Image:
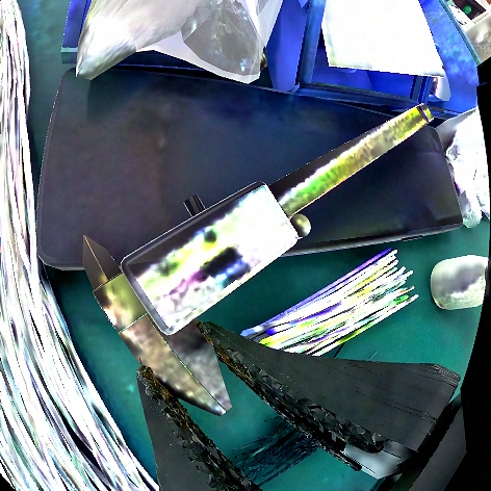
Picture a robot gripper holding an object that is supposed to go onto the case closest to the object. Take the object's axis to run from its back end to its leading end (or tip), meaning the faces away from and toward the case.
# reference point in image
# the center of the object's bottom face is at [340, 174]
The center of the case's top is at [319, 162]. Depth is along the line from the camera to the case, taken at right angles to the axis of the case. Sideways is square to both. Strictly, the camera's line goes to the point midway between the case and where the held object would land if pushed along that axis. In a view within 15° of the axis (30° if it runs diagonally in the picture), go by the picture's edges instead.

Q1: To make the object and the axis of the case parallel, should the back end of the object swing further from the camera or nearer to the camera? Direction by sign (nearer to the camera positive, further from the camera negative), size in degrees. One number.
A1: 0.2
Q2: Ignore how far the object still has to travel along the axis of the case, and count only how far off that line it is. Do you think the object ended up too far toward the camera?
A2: Yes
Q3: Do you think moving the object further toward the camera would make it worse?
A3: Yes
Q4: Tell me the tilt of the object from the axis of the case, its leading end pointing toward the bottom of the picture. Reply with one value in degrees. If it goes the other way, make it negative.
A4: 0.1
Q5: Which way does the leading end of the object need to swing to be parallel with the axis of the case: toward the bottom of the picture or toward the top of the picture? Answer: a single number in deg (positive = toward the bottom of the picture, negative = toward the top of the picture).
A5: -0.1
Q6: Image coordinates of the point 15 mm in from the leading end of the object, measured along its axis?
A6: [359, 163]
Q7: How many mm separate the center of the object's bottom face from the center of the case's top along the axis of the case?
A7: 24.2 mm
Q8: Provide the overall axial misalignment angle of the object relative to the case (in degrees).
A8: 0.3°
